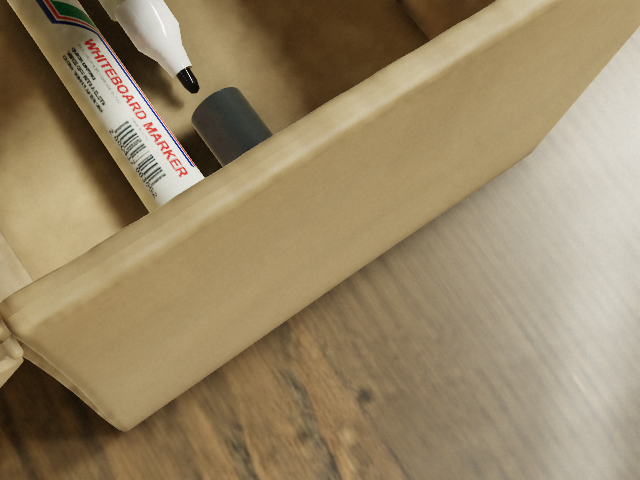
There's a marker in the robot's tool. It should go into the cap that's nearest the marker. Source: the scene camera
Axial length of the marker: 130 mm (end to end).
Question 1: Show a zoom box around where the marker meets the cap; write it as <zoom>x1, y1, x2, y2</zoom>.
<zoom>90, 10, 290, 210</zoom>
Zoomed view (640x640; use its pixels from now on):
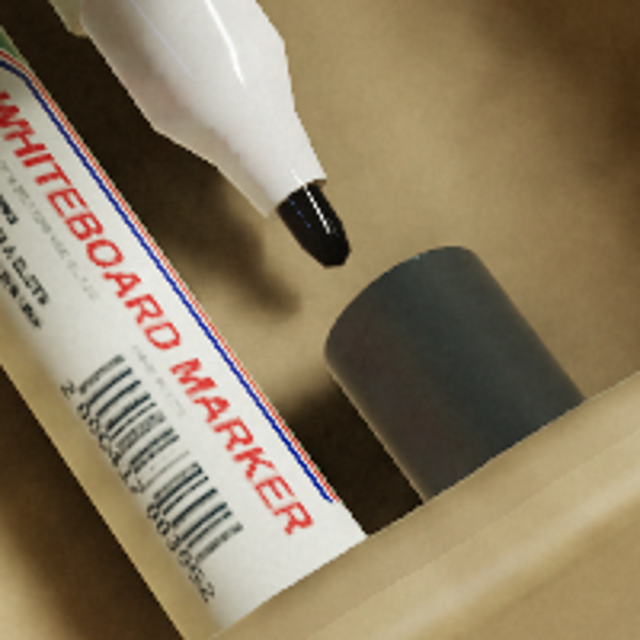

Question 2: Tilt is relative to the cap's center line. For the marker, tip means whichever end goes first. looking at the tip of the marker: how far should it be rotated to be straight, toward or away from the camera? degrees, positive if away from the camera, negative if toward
-15°

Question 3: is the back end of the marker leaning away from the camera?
no

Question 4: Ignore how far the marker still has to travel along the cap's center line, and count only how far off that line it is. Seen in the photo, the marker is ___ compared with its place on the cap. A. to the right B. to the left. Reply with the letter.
B

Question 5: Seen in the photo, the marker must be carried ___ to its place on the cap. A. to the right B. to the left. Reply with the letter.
A

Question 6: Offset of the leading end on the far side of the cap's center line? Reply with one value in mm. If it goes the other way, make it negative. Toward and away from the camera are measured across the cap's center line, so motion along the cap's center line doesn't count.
0.9

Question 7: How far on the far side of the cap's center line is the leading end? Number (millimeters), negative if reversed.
0.9

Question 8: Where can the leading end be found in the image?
[343, 266]

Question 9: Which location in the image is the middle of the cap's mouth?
[401, 311]

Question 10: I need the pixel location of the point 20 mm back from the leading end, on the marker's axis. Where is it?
[201, 60]

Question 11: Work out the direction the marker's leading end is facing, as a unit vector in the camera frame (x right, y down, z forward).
[0.57, 0.82, 0.04]

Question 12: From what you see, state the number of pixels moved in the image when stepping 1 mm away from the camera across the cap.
5.3

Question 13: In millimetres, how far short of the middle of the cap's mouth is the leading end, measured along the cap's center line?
6.6 mm

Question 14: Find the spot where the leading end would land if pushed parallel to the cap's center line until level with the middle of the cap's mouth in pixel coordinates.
[388, 327]
